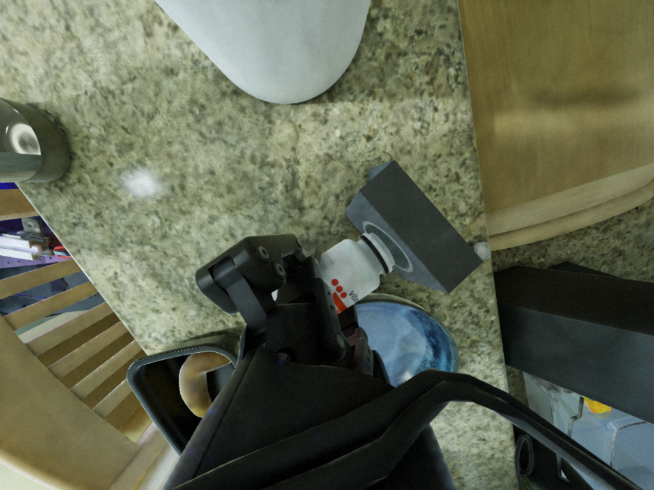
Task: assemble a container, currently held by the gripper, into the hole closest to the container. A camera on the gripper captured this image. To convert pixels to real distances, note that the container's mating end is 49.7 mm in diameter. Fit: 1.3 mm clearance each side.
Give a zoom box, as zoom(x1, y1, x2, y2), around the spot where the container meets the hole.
zoom(300, 200, 450, 350)
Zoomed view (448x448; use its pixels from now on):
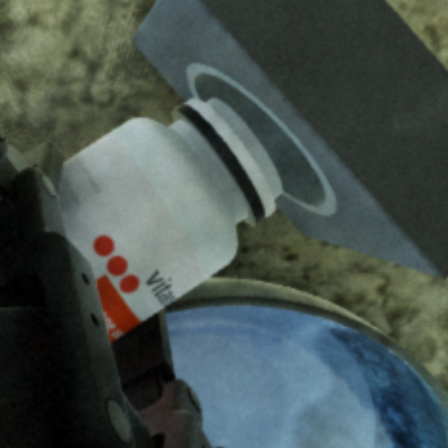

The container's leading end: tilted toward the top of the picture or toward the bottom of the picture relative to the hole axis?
down

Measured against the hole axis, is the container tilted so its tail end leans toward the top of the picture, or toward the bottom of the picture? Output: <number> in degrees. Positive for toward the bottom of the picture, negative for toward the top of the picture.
-8.1

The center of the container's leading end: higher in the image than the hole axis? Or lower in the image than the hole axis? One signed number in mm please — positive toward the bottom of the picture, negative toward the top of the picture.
-0.8

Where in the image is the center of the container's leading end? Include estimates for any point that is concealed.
(244, 146)

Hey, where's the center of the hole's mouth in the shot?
(255, 140)

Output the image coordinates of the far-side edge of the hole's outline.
(240, 153)

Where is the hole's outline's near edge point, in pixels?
(276, 122)

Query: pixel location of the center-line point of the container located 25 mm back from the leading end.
(173, 193)

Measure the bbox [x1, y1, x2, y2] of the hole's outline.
[194, 73, 325, 206]

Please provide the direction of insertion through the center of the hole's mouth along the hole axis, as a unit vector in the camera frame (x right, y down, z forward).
[0.75, -0.66, 0.06]

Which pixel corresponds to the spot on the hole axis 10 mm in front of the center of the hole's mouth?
(230, 162)

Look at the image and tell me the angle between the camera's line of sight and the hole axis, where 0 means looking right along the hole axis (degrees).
75.1°

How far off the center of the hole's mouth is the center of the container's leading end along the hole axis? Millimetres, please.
4.6 mm

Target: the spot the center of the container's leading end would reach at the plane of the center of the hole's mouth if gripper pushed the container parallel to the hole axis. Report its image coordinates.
(255, 136)

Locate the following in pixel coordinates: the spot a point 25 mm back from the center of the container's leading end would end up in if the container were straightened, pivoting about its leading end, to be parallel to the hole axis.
(181, 203)
